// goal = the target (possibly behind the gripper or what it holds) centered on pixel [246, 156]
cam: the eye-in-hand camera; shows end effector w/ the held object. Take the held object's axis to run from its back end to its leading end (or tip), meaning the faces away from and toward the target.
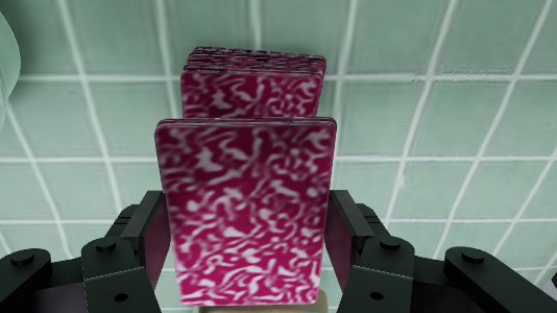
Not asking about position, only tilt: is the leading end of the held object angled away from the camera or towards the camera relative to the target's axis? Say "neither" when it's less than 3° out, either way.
away
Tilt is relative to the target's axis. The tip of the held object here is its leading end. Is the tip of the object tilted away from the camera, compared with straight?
Yes
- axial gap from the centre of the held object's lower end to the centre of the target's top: 45 mm
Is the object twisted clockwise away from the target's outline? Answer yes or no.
No
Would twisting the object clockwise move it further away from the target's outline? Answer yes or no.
No
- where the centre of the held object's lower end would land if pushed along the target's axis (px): (247,144)
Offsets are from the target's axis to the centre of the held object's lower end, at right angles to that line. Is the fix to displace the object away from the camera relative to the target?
Yes
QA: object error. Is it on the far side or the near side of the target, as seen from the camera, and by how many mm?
Near side, 7 mm
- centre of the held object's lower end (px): (248,222)
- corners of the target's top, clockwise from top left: (178,70), (324,75), (298,221), (187,218)
